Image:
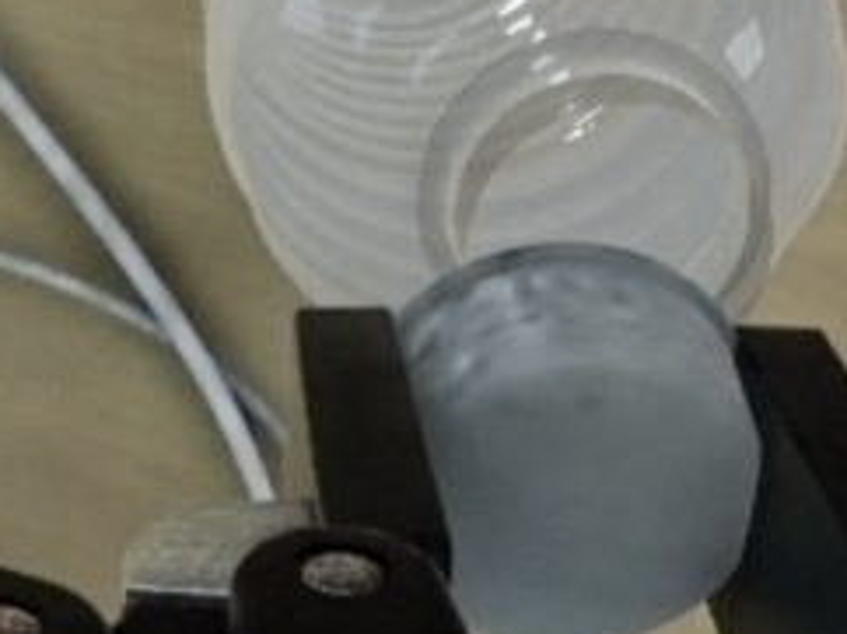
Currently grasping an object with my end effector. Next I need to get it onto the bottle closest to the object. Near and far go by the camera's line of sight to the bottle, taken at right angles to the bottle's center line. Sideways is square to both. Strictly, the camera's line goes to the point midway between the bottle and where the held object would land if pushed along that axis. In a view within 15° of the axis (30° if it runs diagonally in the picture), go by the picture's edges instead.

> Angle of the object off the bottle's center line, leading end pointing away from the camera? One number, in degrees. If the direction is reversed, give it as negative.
-9
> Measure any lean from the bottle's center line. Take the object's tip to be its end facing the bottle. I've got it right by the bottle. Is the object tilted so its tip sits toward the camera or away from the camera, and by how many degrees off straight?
Tip toward the camera, 9°
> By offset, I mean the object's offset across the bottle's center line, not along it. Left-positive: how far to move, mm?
-9.8 mm
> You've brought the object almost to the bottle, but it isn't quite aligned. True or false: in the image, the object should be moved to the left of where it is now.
False
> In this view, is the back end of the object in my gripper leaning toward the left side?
Yes
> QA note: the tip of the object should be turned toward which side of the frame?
Left
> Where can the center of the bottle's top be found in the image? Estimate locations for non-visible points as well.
(601, 215)
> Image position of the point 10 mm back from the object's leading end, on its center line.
(572, 491)
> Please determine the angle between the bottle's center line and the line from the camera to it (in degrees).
24°
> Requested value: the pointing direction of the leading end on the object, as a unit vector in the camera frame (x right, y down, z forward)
[-0.01, -0.49, 0.87]
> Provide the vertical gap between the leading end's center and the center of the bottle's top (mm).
28.7 mm
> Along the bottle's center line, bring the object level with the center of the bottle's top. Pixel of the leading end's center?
(492, 257)
